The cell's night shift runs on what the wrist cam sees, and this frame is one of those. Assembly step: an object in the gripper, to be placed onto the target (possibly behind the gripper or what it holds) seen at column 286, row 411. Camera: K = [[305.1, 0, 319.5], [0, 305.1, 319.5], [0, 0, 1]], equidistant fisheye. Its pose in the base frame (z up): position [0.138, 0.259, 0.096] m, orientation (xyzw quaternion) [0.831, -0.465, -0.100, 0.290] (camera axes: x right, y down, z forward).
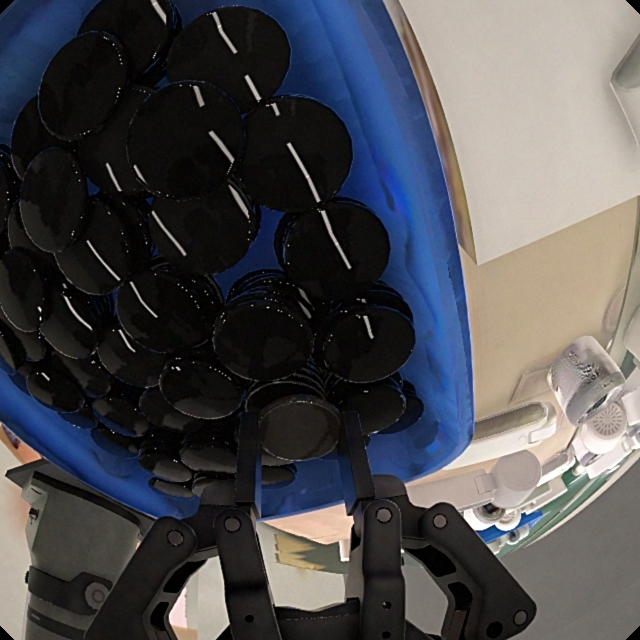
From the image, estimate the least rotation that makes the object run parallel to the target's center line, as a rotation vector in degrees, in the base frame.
[6, -9, 0]

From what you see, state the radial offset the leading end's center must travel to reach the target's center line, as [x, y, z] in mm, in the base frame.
[-3.1, 4.3, 0.0]

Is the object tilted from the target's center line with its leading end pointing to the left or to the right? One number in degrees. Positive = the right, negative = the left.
+1

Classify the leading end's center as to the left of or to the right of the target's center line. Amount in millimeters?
right, 5.3 mm

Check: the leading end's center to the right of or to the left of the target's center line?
right

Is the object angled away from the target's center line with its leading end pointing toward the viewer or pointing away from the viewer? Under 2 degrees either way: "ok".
away

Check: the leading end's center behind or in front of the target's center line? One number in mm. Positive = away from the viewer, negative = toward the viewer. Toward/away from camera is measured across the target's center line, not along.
-0.4

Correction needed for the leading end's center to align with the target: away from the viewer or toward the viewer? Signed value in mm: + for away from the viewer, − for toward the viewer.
+0.4

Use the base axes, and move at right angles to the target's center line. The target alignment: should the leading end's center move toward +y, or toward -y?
+y

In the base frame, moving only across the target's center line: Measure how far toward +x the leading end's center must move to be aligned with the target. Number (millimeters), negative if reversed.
-3.1
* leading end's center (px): (299, 428)
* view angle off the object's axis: 44 degrees
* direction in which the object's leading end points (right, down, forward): [-0.10, -0.40, 0.91]

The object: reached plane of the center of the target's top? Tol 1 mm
no
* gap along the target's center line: 9.5 mm
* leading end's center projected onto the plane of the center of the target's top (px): (298, 410)
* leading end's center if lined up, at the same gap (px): (286, 429)
